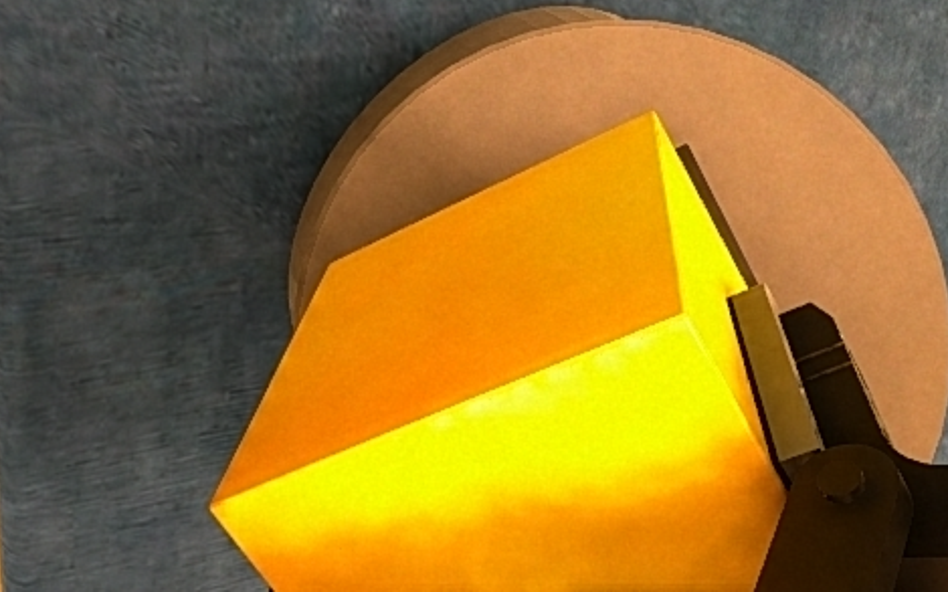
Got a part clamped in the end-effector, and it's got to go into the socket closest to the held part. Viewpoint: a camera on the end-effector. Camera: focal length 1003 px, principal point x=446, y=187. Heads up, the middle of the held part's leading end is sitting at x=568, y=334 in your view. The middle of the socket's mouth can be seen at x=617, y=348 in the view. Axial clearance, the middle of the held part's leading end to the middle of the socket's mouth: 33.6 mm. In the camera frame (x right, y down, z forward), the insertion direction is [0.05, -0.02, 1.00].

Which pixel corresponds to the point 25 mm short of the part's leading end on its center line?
x=565, y=411
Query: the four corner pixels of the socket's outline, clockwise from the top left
x=412, y=280, x=687, y=142, x=826, y=418, x=549, y=551
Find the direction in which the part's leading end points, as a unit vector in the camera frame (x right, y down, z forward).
[0.13, -0.41, 0.90]
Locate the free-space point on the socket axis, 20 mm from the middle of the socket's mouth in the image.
x=629, y=365
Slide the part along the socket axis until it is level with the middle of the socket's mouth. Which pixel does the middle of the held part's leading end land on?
x=557, y=310
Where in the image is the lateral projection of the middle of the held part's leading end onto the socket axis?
x=639, y=379
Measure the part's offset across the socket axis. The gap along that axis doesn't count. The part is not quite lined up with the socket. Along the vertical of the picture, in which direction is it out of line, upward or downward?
Upward
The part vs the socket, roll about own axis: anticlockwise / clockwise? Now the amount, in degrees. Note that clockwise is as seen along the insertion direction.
1° anticlockwise
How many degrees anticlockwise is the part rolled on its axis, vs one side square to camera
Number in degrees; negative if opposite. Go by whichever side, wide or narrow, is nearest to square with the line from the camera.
+29
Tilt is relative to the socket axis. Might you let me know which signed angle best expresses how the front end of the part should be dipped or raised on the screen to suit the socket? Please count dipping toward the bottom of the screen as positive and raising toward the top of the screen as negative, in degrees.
+23°
